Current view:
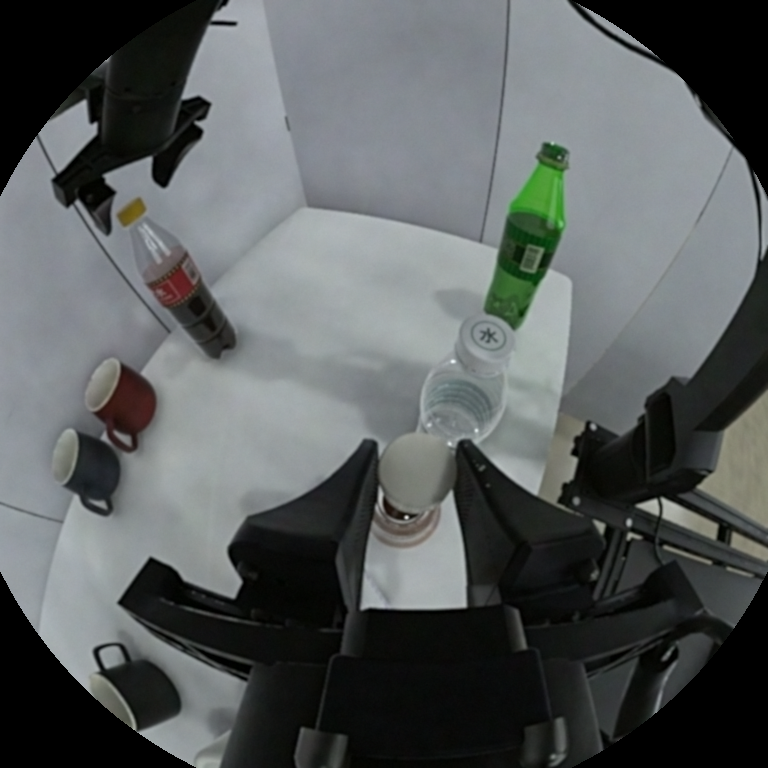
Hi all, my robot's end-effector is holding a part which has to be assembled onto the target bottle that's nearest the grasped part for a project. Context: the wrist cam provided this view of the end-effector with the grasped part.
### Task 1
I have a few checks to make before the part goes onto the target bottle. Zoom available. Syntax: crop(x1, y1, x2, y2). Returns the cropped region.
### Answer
crop(330, 400, 500, 570)
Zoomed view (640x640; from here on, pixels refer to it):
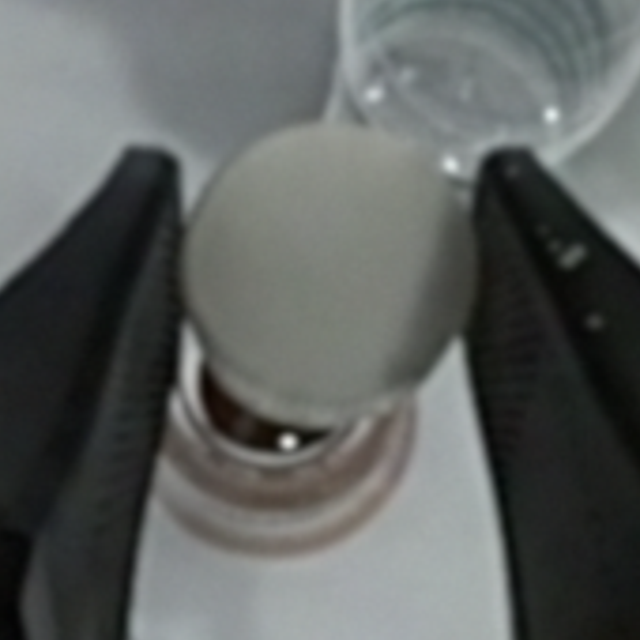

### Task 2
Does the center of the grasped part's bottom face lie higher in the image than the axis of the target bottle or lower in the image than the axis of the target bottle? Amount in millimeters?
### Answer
8.4 mm higher

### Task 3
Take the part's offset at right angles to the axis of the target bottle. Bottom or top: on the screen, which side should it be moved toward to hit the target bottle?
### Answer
bottom

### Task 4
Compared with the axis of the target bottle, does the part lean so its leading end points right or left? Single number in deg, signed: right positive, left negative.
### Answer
0.5

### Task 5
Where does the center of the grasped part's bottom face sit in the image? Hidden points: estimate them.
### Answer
[323, 292]

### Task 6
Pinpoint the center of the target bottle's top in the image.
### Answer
[275, 367]

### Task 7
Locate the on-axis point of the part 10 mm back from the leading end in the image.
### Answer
[327, 269]

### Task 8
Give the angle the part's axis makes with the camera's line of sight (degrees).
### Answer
14.2

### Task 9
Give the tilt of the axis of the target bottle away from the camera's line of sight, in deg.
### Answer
6.4

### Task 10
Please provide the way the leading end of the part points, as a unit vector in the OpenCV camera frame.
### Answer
[0.06, 0.53, 0.84]

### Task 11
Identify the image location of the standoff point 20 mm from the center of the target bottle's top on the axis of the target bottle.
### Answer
[277, 345]

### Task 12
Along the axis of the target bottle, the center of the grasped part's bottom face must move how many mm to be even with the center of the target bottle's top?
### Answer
Can't tell exactly from nearly end-on: about 0 to 11 mm. A look from the side would settle it.

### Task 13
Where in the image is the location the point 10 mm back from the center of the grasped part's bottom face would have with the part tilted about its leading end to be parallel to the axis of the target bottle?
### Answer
[328, 275]

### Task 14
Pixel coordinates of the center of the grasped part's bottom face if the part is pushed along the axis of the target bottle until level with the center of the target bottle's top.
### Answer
[322, 295]
